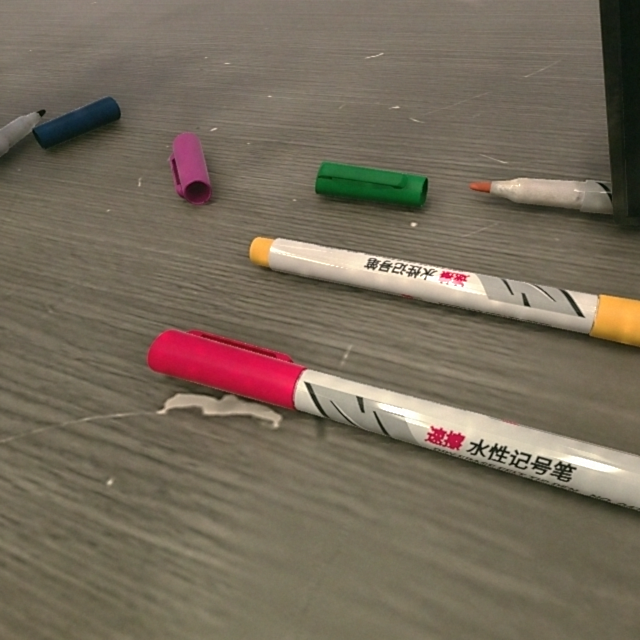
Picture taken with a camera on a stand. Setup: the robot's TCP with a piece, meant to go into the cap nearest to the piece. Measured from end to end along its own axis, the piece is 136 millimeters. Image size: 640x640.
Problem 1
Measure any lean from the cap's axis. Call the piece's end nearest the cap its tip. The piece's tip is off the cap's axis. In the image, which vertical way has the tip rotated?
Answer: Down

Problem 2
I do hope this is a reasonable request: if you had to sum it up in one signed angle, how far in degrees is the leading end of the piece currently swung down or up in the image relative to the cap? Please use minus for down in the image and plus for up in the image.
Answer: -3°

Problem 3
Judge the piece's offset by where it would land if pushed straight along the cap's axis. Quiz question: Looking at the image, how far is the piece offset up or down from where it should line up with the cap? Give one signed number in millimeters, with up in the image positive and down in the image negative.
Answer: +4 mm

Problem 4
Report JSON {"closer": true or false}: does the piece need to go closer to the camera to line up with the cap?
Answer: {"closer": true}

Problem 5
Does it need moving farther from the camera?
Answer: No.

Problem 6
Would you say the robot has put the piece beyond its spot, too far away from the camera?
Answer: Yes
